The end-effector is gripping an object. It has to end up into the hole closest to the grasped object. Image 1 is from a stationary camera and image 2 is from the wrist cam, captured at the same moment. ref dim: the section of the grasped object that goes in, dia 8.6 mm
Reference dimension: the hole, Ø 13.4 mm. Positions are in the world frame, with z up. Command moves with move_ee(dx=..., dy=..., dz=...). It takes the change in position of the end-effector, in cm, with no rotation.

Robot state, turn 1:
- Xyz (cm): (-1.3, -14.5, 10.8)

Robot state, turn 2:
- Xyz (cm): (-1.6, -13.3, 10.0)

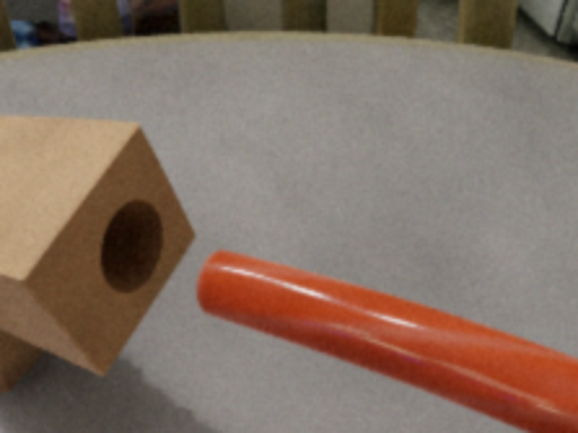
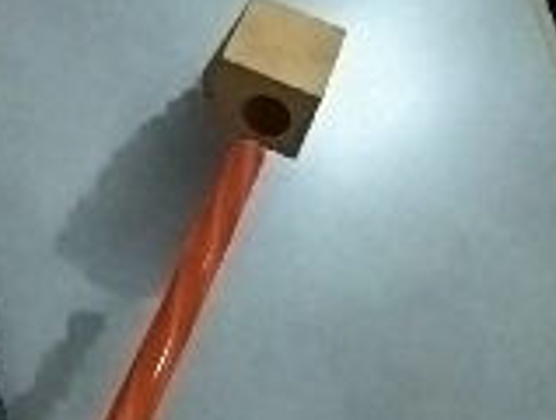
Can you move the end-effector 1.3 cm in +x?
move_ee(dx=1.3, dy=0.0, dz=0.0)
